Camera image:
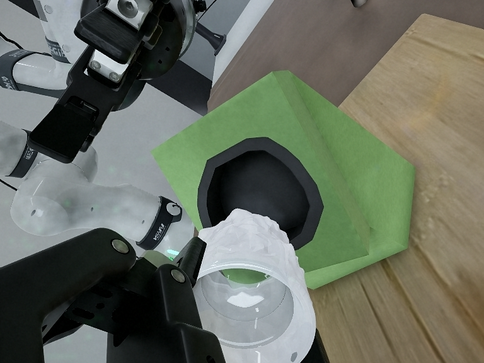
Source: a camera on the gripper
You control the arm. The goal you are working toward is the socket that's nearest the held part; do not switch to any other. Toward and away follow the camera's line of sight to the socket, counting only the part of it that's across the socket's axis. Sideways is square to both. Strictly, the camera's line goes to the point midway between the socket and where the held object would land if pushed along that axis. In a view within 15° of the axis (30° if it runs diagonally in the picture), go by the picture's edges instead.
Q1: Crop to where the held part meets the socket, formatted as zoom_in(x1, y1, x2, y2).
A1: zoom_in(90, 60, 390, 360)
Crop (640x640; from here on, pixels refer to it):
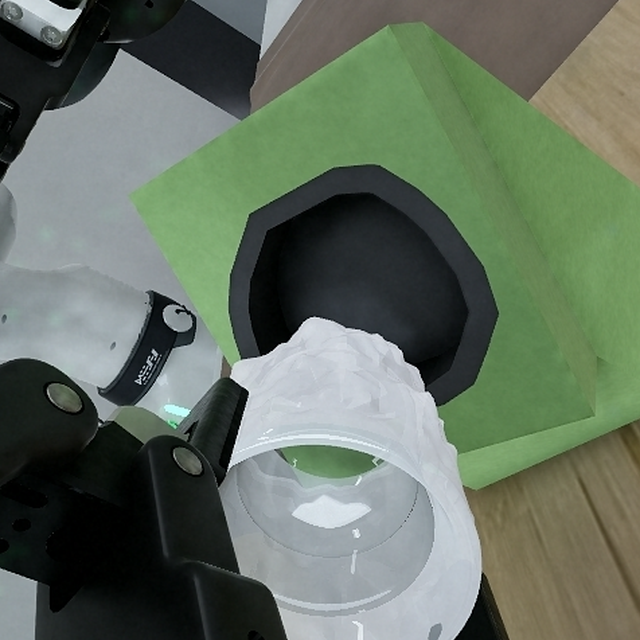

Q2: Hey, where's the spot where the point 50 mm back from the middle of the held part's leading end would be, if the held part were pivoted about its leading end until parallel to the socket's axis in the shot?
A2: (231, 545)

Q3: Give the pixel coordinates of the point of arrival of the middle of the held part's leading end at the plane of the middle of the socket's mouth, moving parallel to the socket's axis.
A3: (333, 397)

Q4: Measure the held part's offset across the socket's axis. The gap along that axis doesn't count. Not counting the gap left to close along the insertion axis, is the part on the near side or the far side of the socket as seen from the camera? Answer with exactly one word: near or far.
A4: far

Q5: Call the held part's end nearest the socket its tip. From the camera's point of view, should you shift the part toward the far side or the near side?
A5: The near side

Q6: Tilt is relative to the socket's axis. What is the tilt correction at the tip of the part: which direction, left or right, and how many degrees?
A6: Right, 13°

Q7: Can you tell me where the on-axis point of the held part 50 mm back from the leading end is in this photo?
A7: (307, 545)

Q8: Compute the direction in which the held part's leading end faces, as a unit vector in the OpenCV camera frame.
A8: [0.06, -0.29, 0.95]

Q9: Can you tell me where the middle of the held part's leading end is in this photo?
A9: (323, 412)

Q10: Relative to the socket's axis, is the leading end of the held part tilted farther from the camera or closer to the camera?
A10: farther

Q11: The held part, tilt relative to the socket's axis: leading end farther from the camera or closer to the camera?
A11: farther
